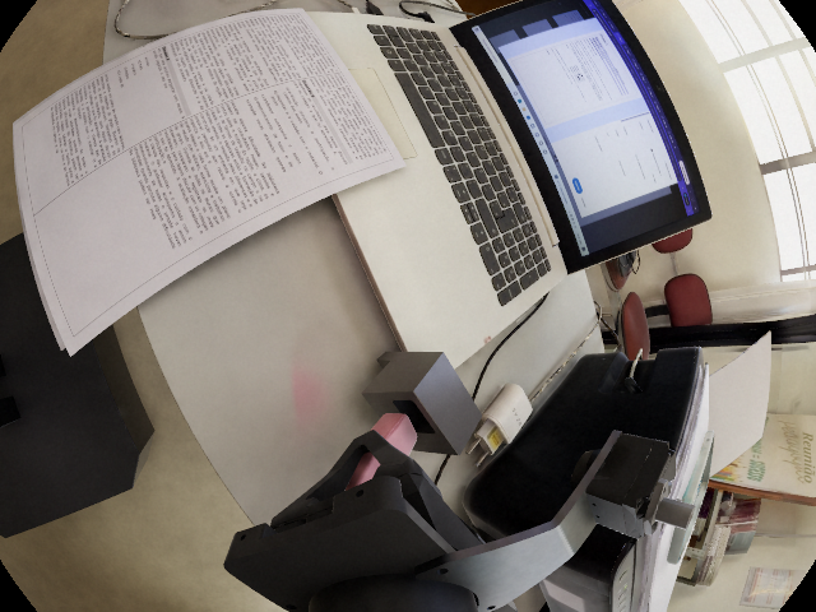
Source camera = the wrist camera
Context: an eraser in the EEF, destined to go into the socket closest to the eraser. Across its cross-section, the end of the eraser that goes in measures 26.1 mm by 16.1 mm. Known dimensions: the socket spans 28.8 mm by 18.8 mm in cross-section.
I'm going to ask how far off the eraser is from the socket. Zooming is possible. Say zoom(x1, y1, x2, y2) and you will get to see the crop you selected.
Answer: zoom(320, 350, 460, 490)
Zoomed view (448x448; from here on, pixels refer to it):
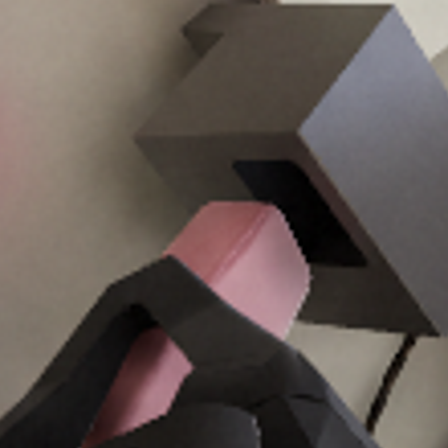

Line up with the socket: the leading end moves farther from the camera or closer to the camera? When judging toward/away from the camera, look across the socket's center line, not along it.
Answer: Closer

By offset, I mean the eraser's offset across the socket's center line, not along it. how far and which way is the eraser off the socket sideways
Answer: 3.4 mm left

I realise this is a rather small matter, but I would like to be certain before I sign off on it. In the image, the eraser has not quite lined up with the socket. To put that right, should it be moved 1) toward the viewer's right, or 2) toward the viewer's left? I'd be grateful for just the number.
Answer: 1

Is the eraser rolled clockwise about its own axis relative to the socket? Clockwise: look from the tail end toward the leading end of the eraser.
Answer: Yes

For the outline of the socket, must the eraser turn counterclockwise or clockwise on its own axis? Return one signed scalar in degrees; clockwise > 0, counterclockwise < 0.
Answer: -10

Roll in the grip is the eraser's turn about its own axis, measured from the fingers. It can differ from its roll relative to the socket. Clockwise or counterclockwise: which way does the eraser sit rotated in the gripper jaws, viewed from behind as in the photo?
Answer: Clockwise

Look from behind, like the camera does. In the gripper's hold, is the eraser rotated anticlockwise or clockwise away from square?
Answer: It's rotated clockwise by 10 degrees.

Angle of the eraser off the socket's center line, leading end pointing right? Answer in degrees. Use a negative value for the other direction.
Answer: -4

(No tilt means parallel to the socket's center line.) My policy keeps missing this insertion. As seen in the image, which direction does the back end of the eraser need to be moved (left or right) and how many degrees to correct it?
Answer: Left, 4 degrees

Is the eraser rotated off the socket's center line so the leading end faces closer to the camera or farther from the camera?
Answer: Farther

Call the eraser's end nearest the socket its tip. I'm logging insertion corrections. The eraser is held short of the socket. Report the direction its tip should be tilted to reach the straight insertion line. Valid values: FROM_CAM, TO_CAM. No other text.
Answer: TO_CAM
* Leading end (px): (264, 233)
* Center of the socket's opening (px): (300, 215)
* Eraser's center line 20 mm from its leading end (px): (216, 310)
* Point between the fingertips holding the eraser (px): (187, 328)
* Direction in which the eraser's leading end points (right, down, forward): [0.43, -0.47, 0.77]
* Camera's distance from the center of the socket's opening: 20.2 cm
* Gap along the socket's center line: 3.7 mm
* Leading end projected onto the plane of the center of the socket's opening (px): (274, 220)
